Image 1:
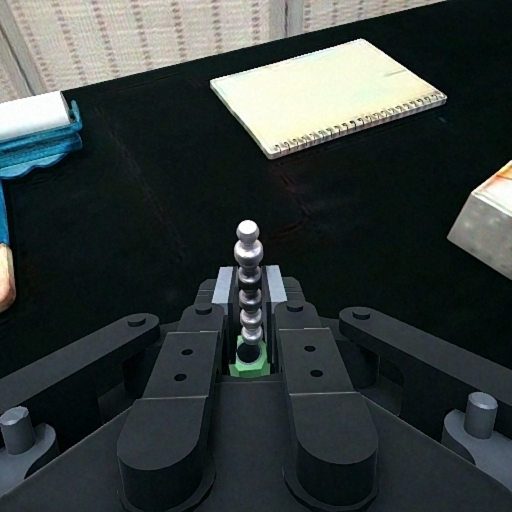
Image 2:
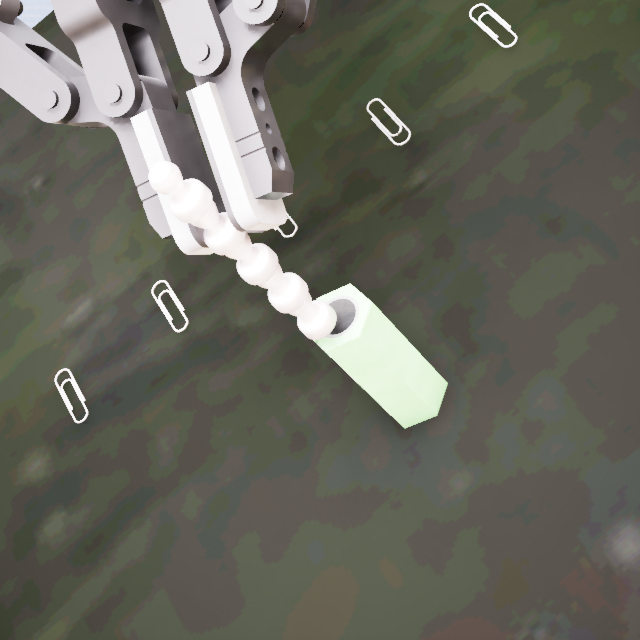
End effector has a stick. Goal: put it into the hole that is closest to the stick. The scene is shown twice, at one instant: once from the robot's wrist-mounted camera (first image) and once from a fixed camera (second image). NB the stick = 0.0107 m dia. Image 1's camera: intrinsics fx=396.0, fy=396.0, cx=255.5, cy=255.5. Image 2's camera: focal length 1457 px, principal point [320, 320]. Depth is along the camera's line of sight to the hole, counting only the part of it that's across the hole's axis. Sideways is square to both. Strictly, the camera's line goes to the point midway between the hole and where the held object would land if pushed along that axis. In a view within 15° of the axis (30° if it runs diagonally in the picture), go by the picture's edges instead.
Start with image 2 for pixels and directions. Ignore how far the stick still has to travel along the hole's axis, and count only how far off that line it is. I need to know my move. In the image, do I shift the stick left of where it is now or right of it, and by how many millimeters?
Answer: Right of it, 4.8 mm
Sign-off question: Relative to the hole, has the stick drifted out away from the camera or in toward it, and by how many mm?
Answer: In toward the camera, 3.5 mm
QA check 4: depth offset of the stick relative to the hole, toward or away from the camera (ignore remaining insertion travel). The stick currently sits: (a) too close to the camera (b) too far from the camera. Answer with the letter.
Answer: a
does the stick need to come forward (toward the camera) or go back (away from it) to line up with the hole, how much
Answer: back, 3.5 mm
